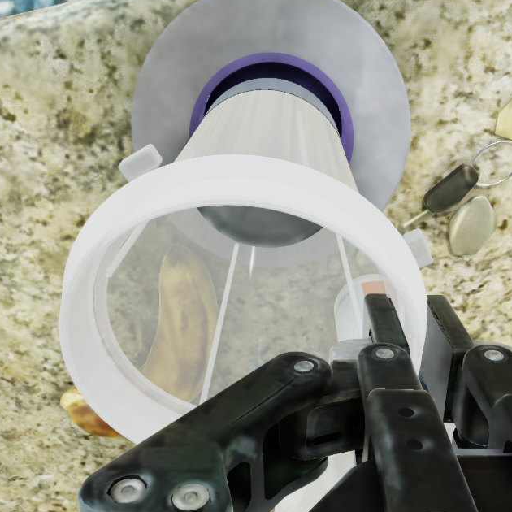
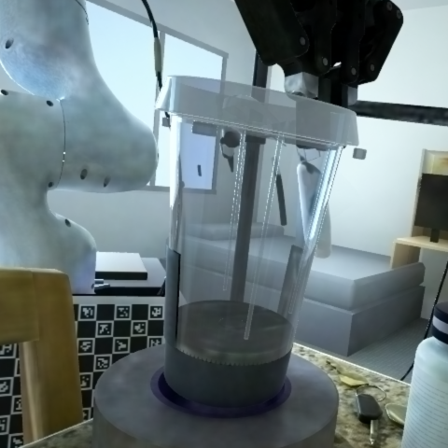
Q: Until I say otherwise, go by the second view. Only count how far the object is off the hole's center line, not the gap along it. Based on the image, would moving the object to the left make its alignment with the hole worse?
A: No
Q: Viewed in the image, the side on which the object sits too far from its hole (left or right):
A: Right
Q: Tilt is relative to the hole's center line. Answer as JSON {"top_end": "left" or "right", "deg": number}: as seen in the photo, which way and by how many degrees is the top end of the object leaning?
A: {"top_end": "right", "deg": 2}
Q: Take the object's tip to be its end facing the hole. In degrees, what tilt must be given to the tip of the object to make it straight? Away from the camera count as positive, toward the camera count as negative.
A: -5°
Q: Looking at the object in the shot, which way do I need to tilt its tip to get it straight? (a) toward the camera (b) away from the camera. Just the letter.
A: a
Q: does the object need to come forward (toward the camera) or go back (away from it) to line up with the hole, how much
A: back, 3 mm
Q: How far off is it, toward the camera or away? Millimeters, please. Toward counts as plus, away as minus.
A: +3 mm
